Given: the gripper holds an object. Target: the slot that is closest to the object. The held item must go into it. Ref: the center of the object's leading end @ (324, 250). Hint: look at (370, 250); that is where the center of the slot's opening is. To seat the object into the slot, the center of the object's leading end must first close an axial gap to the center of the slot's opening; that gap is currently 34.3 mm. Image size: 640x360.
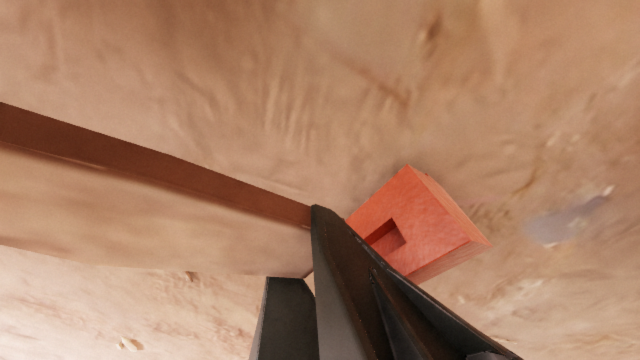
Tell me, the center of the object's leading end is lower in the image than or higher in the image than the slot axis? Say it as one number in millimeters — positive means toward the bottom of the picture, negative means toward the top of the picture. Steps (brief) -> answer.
Leading end at (324, 250), slot at (370, 250)
Gap along the axis ≈ 34.3 mm
Pushed straight in, it lands at (365, 255)
Its miss has a component of 6.0 px toward the bottom of the picture
Scale that way ≈ 1.63 px/mm
Offset = 6.0 / 1.63 = 3.7 mm
So: 3.7
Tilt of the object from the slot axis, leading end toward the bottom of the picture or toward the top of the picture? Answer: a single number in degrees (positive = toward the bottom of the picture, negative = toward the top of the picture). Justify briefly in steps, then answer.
Leading end at (324, 250)
50 mm back along its center line: (231, 232)
If it were straight, that would be at (231, 238)
The difference has a component of 6.4 px toward the top of the picture
At about 2.45 px/mm, that's 6.4 / 2.45 = 2.6 mm
Its rear end leans asin(2.6 / 50) = 3° that way, so its leading end points toward the bottom of the picture
So: 3
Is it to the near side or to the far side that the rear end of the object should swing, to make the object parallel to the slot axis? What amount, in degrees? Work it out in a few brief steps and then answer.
If it were straight, the object would be seen about 53° from end-on
It's seen about 56° from end-on
Its rear end leans 56 - 53 = 3° to the far side, so its leading end points to the near side
So: near side, 3°
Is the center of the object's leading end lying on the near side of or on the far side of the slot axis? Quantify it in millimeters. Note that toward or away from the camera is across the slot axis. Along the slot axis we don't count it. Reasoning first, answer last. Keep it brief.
Leading end at (324, 250), slot at (370, 250)
Gap along the axis ≈ 34.3 mm
Pushed straight in, it lands at (365, 255)
Its miss has a component of 4.2 px to the far side
Scale that way ≈ 1.2 px/mm
Offset = 4.2 / 1.2 = 3.5 mm
So: far side, 3.5 mm
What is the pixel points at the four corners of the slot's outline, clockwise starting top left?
(342, 255), (391, 217), (406, 242), (350, 279)
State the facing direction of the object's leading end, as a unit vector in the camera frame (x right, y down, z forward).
[0.83, 0.33, 0.45]
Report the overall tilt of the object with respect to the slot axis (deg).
5°
